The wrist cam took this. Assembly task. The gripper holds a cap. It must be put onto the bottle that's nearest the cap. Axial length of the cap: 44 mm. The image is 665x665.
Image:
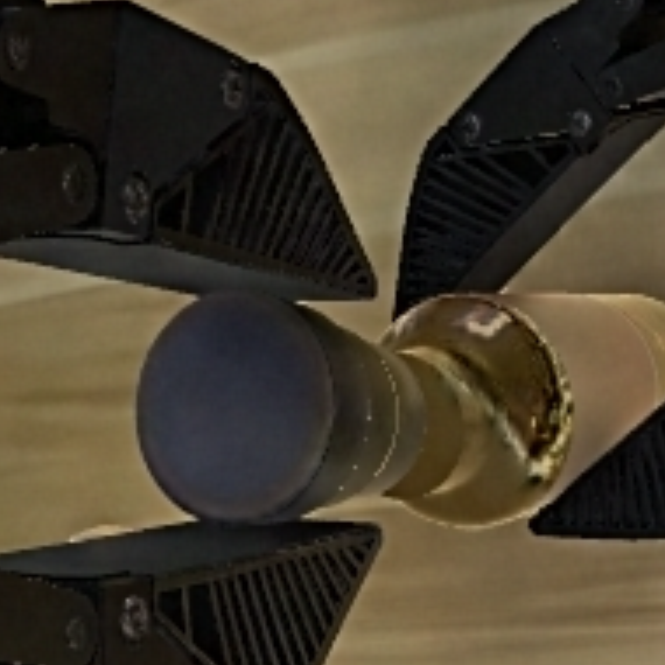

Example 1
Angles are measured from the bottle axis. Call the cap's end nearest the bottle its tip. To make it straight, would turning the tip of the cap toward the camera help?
Yes
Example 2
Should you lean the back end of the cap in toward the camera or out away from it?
away
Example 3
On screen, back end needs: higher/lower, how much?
Lower, 6°
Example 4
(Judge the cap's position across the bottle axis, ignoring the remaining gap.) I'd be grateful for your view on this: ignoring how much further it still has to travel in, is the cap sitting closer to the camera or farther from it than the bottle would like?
farther
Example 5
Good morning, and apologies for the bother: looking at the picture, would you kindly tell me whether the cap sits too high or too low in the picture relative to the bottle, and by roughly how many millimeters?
Too high, by 3 mm
